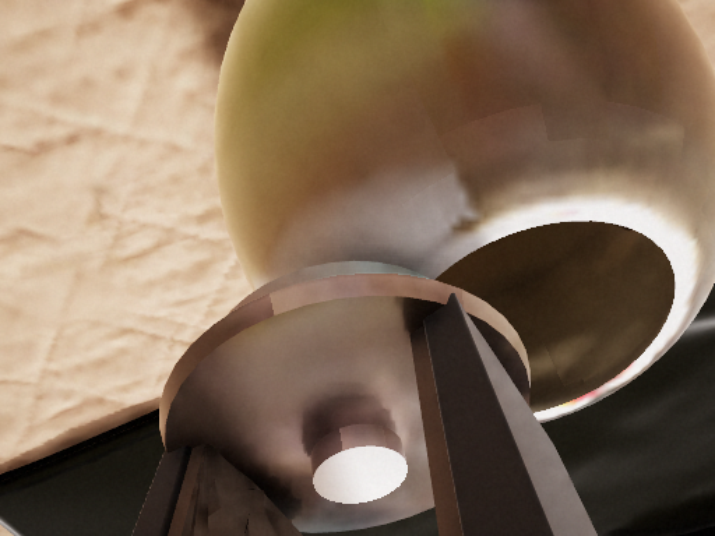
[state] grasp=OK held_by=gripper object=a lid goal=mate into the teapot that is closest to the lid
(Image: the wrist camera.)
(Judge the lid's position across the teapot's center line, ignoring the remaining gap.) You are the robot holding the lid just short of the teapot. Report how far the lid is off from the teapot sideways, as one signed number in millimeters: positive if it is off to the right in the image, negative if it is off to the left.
-26.4 mm
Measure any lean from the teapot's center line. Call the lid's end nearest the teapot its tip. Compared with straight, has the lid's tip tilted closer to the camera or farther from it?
Farther from the camera.
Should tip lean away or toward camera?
toward
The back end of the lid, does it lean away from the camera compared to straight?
No
